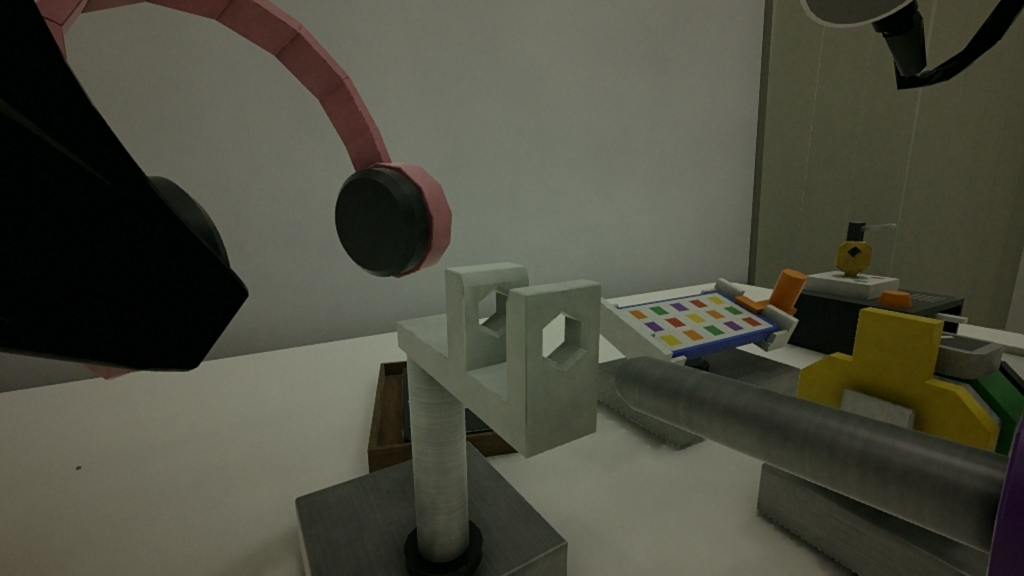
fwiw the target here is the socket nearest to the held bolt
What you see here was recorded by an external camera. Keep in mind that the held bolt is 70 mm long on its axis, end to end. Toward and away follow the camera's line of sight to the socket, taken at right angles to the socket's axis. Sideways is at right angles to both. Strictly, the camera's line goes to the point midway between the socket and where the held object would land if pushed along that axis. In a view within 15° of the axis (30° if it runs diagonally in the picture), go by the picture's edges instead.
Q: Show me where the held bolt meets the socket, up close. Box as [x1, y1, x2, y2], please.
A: [470, 156, 890, 576]
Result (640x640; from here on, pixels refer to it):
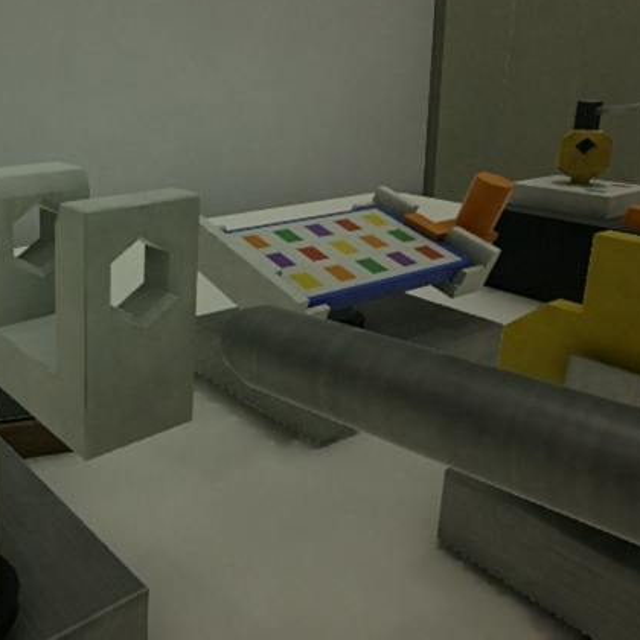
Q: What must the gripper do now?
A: Tilt the held bolt's rear end 4° down in the image and 3° closer to the camera, pivoting on its leading end. Shift the held bolt 1.5 mm up in the image and 2.9 mm farther from the camera. Then push it straight in.
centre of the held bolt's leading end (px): [237, 336]
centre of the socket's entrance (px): [145, 280]
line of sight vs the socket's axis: 43°
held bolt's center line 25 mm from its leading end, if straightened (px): [516, 461]
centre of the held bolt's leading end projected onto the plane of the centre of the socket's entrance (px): [123, 285]
